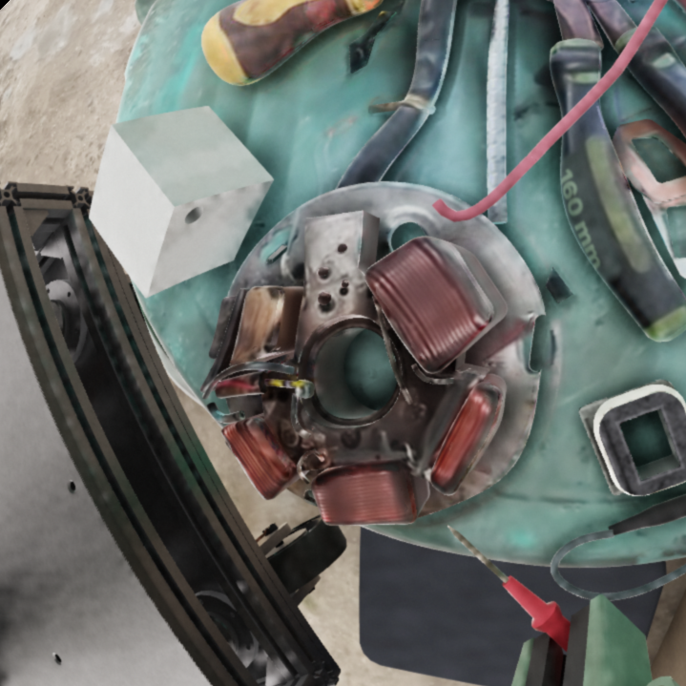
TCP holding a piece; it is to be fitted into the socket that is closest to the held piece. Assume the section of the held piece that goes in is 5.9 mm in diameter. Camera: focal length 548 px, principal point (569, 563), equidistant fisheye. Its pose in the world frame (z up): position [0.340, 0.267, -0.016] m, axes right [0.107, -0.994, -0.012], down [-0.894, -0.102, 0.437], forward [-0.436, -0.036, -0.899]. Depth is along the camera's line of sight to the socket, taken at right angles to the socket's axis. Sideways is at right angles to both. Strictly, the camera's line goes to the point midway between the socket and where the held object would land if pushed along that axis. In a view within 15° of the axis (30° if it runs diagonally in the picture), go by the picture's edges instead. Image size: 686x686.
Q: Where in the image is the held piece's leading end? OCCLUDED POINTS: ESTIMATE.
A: (446, 524)

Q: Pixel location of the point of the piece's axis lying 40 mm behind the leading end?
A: (544, 615)

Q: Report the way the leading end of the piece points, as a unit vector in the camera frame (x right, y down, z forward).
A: [-0.67, -0.66, -0.35]

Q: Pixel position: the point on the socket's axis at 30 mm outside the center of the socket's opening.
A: (243, 276)

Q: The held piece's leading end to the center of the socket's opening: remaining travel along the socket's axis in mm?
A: 126.5 mm

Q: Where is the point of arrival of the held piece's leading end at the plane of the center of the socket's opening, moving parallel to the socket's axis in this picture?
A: (180, 212)

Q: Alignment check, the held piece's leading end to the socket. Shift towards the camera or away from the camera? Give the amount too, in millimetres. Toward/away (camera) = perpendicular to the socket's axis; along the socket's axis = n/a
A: Away, 6.9 mm

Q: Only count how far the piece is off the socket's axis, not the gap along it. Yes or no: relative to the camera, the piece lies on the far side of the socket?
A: No

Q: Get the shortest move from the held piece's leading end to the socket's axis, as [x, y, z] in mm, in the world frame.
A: [-0.4, 0.4, -7.3]

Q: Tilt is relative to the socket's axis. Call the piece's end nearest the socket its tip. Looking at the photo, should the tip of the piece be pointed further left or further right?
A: It should be pointed further right.

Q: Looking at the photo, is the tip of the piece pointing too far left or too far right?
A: It's pointing too far left.

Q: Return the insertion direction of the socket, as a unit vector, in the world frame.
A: [0.72, 0.70, 0.00]

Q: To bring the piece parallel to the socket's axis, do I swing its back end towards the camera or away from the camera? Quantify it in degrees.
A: 0°

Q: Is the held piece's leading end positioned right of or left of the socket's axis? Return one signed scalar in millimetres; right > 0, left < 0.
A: -2.5

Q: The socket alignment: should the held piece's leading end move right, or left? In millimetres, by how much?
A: Right, 2.5 mm

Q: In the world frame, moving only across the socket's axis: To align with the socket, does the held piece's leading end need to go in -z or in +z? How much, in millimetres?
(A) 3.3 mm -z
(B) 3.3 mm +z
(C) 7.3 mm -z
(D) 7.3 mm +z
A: C
